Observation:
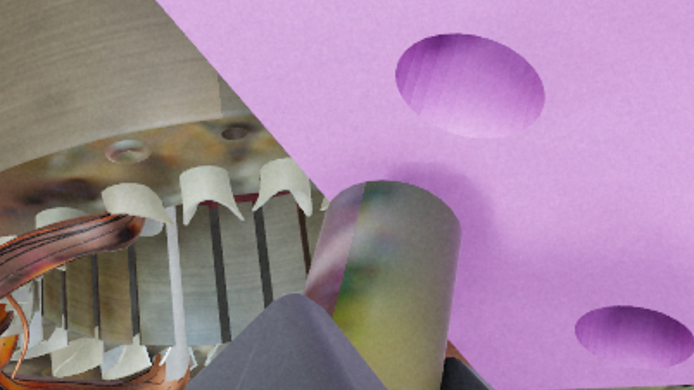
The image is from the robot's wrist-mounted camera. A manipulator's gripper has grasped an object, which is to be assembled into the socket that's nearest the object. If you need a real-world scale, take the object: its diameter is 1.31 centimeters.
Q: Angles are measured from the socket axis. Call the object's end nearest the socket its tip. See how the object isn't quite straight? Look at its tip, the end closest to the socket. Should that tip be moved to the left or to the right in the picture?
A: Right

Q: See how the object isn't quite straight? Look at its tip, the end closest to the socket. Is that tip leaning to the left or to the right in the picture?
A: Left

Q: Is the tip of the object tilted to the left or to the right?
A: The tip is tilted to the left.

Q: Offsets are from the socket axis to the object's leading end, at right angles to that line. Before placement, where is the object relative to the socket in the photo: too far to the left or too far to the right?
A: It's too far to the left.

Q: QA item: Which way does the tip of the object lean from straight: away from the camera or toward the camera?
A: The tip leans 8° away from the camera.

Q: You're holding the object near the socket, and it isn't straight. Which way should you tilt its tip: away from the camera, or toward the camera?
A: toward

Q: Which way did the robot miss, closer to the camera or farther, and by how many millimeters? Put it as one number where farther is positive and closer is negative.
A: +8.5 mm

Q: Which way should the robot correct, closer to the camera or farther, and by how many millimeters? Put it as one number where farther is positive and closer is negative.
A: -8.5 mm

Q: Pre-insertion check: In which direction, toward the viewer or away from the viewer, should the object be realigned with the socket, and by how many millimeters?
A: Toward the viewer, 8.5 mm
